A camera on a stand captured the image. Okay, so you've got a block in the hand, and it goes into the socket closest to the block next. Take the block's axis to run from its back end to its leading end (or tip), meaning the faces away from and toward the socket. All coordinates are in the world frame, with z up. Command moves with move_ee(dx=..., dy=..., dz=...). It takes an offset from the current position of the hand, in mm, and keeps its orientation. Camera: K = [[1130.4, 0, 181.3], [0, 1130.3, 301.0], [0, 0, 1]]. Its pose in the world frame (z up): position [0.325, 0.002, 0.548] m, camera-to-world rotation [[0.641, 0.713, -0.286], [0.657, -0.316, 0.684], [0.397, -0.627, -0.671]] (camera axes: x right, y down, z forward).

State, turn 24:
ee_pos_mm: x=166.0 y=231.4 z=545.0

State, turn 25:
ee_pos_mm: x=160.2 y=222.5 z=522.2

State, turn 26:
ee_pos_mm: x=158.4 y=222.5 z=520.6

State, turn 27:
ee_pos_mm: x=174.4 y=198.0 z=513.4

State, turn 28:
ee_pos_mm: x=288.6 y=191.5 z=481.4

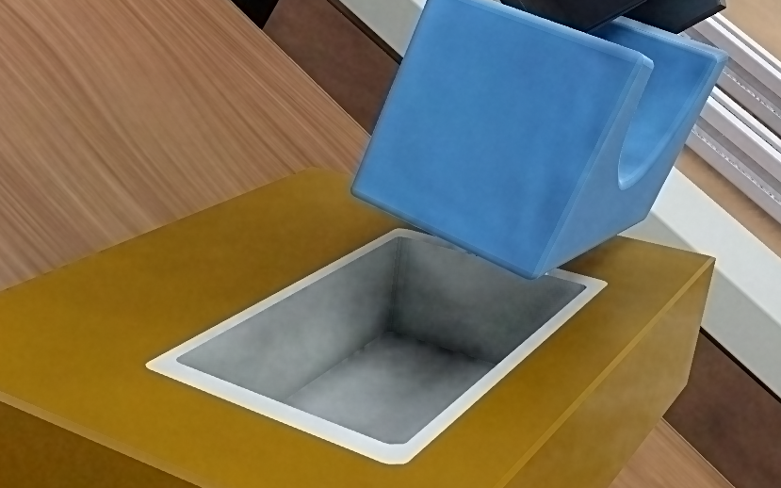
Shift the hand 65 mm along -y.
move_ee(dx=0.0, dy=-65.0, dz=0.0)

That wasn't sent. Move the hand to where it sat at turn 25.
move_ee(dx=-128.4, dy=31.0, dz=40.8)
